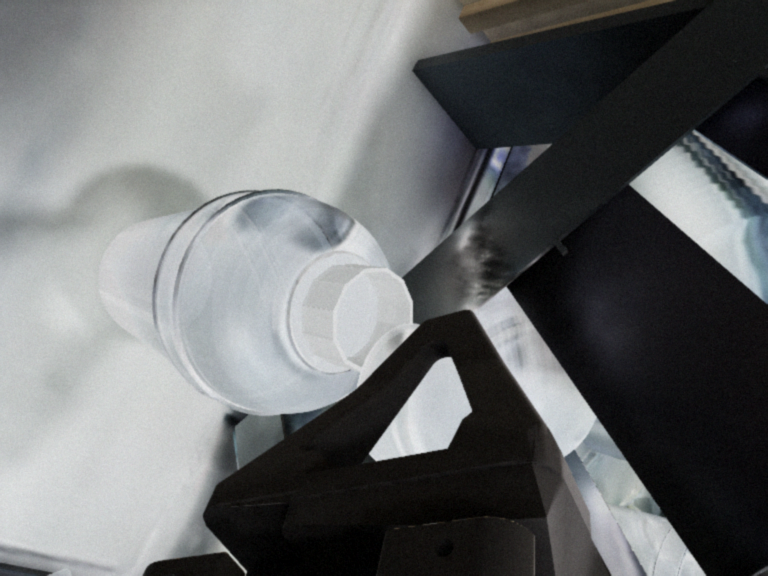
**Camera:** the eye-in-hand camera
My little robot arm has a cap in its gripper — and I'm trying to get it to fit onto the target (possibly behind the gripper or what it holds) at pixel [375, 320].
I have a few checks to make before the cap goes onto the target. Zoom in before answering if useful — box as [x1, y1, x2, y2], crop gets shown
[170, 190, 530, 550]
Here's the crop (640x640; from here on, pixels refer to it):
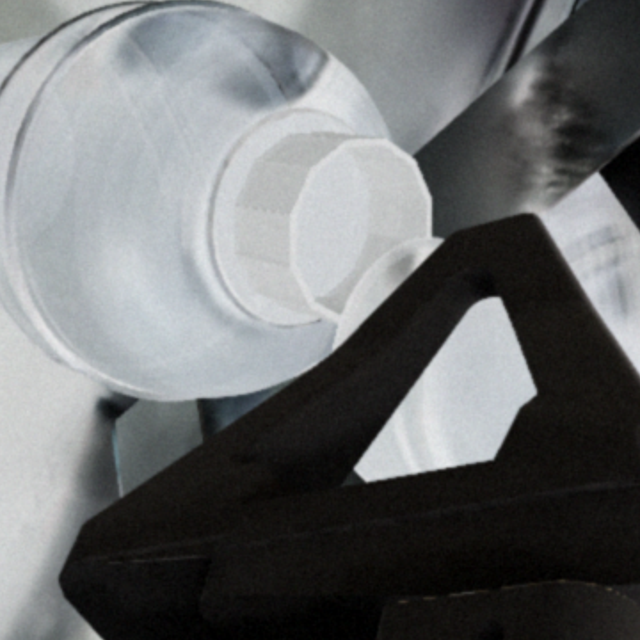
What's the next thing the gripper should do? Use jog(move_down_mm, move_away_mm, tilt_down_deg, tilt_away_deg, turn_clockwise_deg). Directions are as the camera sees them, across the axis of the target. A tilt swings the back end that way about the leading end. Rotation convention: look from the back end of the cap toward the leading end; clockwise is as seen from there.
jog(-20.3, 6.8, 5, -3, 0)
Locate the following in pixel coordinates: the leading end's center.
(423, 365)
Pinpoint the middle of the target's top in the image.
(364, 231)
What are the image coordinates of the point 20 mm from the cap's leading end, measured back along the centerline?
(519, 383)
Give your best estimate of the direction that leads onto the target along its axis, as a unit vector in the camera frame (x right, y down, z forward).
[-0.66, -0.09, 0.75]
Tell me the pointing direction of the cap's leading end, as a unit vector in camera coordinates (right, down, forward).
[-0.71, -0.03, 0.70]
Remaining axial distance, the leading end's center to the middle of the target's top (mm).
30.1 mm
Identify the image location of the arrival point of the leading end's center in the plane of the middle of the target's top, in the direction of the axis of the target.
(311, 329)
